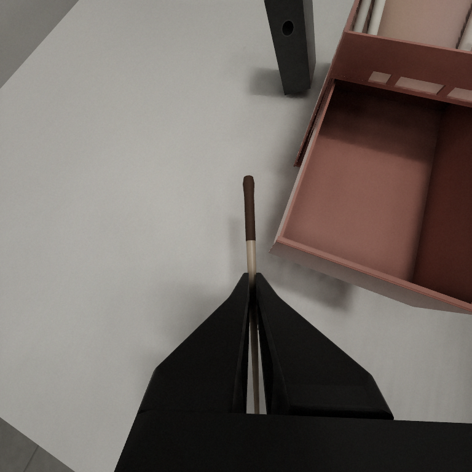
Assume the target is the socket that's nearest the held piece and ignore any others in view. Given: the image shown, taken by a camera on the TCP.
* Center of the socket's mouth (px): (287, 28)
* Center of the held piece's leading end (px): (248, 177)
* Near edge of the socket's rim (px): (289, 20)
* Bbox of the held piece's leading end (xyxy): [243, 175, 253, 180]
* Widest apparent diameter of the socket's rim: 15 px
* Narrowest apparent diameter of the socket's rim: 11 px
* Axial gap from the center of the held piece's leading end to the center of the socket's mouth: 157 mm
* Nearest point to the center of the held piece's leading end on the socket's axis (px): (248, 179)
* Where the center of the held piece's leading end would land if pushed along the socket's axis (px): (288, 26)
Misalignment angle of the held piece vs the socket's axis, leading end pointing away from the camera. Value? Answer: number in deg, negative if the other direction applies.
-1
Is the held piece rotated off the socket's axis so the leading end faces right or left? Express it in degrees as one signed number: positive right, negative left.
-15
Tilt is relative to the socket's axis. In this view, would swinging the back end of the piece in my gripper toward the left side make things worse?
No
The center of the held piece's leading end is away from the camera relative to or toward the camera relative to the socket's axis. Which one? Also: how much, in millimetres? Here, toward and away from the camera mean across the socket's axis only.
Toward, 2 mm
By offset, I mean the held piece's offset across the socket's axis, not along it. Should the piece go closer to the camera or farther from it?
Farther
